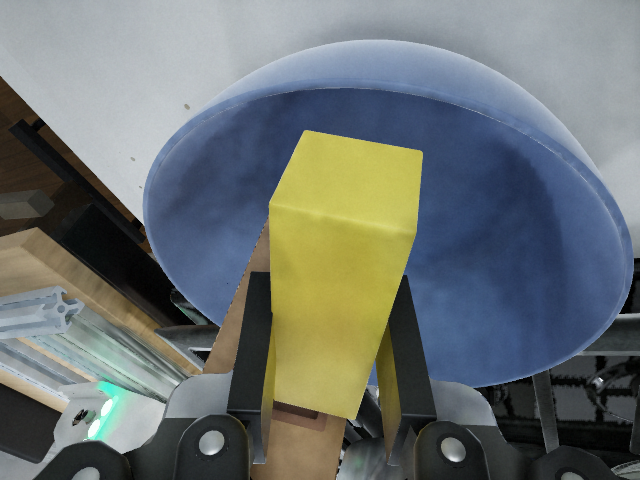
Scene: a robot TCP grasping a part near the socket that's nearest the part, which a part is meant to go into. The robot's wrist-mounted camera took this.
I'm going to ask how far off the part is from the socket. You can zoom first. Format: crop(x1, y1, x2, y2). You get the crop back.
crop(140, 90, 530, 480)
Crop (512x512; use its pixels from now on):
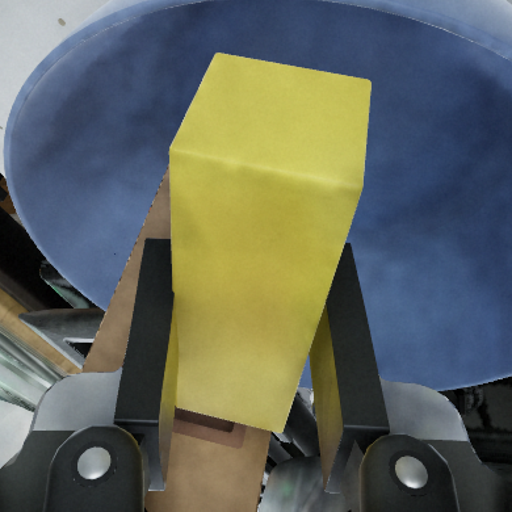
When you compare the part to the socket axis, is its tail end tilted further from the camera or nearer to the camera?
further
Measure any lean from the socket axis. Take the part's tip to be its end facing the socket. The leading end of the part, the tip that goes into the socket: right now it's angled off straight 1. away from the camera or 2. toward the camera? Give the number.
2
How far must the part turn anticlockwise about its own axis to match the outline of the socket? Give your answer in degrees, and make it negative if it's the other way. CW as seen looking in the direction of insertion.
0
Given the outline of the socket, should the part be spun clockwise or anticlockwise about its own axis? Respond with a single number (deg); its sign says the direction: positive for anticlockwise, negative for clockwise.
0
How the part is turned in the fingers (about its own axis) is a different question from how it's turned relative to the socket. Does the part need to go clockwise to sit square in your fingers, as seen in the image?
No
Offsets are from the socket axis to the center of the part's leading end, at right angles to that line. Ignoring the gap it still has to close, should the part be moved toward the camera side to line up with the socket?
No
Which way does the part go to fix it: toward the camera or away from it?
Away from the camera, 1.5 mm.
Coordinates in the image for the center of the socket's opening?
[191, 364]
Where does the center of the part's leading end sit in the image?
[239, 371]
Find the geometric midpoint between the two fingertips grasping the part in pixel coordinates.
[246, 279]
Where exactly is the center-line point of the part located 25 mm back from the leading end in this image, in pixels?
[248, 316]
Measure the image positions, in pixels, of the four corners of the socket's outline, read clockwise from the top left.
[155, 304], [255, 327], [232, 433], [119, 404]
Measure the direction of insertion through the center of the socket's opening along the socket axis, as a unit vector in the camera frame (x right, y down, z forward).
[-0.06, 0.64, 0.77]
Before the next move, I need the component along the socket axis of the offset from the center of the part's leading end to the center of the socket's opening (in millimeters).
1.5
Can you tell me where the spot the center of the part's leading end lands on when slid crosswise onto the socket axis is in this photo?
[191, 361]
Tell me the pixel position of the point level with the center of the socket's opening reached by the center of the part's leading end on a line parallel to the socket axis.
[239, 373]
